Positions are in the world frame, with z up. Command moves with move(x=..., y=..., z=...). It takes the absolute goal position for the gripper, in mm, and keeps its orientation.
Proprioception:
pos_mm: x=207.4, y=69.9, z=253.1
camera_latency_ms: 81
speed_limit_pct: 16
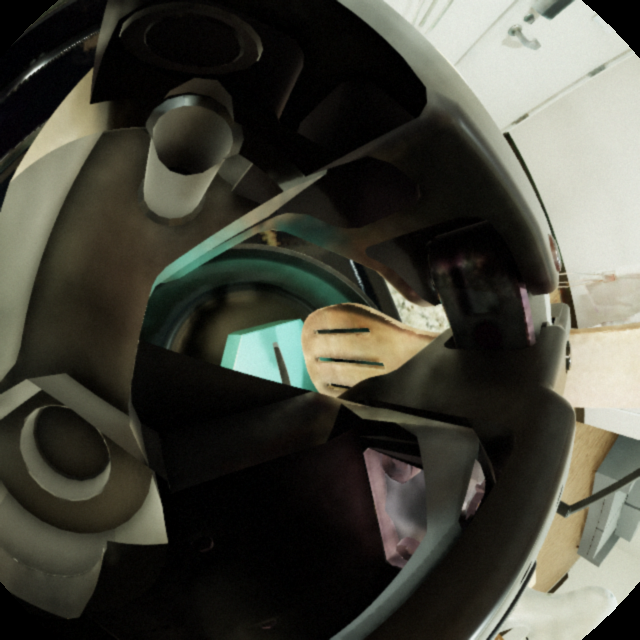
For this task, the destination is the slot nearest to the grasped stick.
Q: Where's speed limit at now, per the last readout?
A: 16%

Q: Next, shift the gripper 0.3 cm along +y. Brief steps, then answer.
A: Now at x=207.4, y=69.9, z=253.1
Move by x=0.0, y=3.0, z=0.0
x: 207.4 + 0.0 = 207.4
y: 69.9 + 3.0 = 72.9
z: 253.1 + 0.0 = 253.1
So: move(x=207.4, y=72.9, z=253.1)
